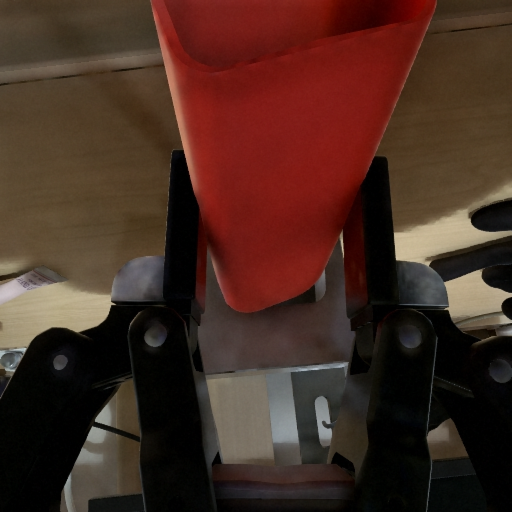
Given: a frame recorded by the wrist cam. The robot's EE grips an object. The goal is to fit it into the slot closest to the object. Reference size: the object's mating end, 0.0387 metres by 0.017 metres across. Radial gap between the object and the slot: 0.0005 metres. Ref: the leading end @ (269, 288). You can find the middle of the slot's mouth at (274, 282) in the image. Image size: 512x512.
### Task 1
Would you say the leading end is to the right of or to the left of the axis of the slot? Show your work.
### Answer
Leading end at (269, 288), slot at (274, 282)
Gap along the axis ≈ 4.0 mm
Pushed straight in, it lands at (269, 291)
Its miss has a component of 5.8 px to the left
Scale that way ≈ 2.6 px/mm
Offset = 5.8 / 2.6 = 2.2 mm
Final answer: Left
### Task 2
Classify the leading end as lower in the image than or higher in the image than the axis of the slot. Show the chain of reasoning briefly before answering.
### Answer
Leading end at (269, 288), slot at (274, 282)
Gap along the axis ≈ 4.0 mm
Pushed straight in, it lands at (269, 291)
Its miss has a component of 8.1 px toward the bottom of the picture
Scale that way ≈ 2.53 px/mm
Offset = 8.1 / 2.53 = 3.2 mm
Final answer: Lower
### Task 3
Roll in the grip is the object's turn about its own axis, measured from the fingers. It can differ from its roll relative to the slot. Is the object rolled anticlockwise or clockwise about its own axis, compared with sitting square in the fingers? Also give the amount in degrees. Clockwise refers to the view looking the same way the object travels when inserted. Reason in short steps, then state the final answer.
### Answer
Across its leading end, its midline runs from (243, 298) to (295, 279)
Square in the fingers, that would run from (241, 288) to (297, 288)
So it's rolled about 22° anticlockwise
Final answer: 22 degrees anticlockwise
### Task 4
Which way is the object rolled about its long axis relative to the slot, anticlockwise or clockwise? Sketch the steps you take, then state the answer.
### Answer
Across its leading end, its midline runs from (243, 298) to (295, 279)
Matched to the slot, that would run from (241, 290) to (297, 286)
So it's rolled about 17° anticlockwise
Final answer: Anticlockwise
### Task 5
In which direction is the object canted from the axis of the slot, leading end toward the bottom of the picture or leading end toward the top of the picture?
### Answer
Down
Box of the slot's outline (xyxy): [222, 257, 325, 308]
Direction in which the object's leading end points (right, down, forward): [-0.01, 0.47, 0.88]
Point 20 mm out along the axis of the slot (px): (276, 267)
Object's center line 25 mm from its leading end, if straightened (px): (270, 269)
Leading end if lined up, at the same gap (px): (275, 280)
